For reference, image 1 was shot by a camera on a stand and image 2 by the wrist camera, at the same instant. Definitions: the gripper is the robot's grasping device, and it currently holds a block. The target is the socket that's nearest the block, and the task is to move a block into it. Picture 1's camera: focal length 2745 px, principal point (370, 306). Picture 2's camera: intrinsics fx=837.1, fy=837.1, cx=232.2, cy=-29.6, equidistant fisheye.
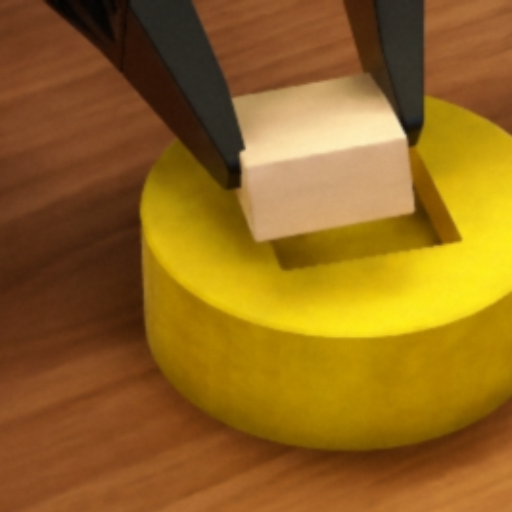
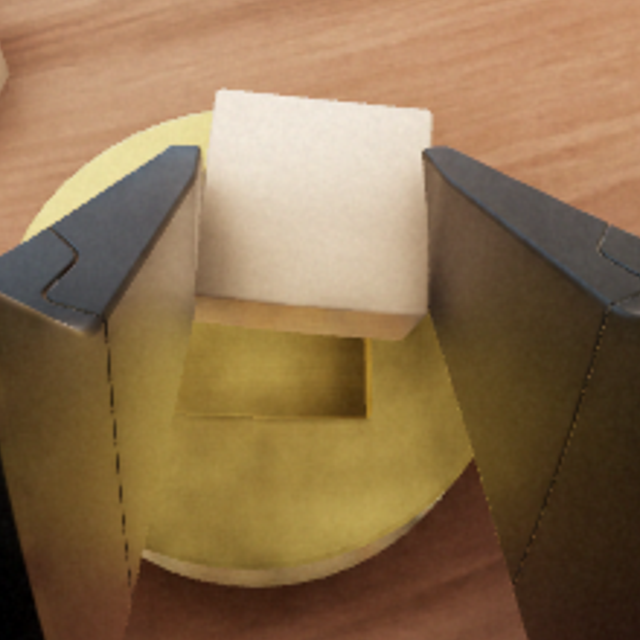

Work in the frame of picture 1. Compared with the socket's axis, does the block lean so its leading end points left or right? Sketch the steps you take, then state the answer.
Leading end at (320, 193)
10 mm back along its center line: (314, 144)
If it were straight, that would be at (320, 148)
The difference has a component of 6.6 px left
At about 5.63 px/mm, that's 6.6 / 5.63 = 1.2 mm
Its rear end leans asin(1.2 / 10) = 7° that way, so its leading end points right
Answer: Right

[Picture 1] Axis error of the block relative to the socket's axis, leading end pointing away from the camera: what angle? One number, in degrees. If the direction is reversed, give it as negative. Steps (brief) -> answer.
Leading end at (320, 193)
10 mm back along its center line: (314, 144)
If it were straight, that would be at (320, 148)
The difference has a component of 5.3 px away from the camera
At about 3.33 px/mm, that's 5.3 / 3.33 = 1.6 mm
Its rear end leans asin(1.6 / 10) = 9° that way, so its leading end points toward the camera
Answer: -9

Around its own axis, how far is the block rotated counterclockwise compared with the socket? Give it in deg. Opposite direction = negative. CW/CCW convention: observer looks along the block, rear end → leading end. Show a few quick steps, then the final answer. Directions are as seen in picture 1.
Across its leading end, its midline runs from (241, 208) to (398, 178)
Matched to the socket, that would run from (242, 210) to (397, 176)
So it's rolled about 4° clockwise
Answer: -4

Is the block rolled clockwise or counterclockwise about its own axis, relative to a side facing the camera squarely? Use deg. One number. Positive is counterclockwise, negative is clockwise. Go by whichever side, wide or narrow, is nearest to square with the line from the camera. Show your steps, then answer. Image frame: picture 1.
Across its leading end, its midline runs from (241, 208) to (398, 178)
Square to the camera, that would run from (240, 203) to (400, 183)
So it's rolled about 8° counterclockwise
Answer: 8

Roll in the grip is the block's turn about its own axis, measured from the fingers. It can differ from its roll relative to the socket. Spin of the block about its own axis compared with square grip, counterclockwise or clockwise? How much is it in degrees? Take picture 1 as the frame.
Clockwise, 6 degrees

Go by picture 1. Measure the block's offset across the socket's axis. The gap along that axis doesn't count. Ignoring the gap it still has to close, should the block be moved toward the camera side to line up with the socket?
No
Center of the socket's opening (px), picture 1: (348, 201)
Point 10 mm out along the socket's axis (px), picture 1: (348, 158)
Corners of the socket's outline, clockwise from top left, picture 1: (236, 163), (410, 136), (463, 241), (281, 271)
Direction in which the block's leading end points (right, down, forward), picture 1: [0.10, 0.86, 0.50]
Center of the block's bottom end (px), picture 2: (306, 236)
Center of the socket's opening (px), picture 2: (252, 309)
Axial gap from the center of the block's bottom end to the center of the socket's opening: 8.9 mm
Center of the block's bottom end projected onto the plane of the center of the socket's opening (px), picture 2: (305, 265)
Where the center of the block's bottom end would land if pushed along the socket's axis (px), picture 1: (319, 232)

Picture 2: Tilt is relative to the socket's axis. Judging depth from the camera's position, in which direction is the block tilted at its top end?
Toward the camera's position

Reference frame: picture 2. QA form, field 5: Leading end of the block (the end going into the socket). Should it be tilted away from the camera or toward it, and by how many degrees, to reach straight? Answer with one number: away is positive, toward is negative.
-11°

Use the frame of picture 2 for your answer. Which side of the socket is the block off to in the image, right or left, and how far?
Right, 7.8 mm
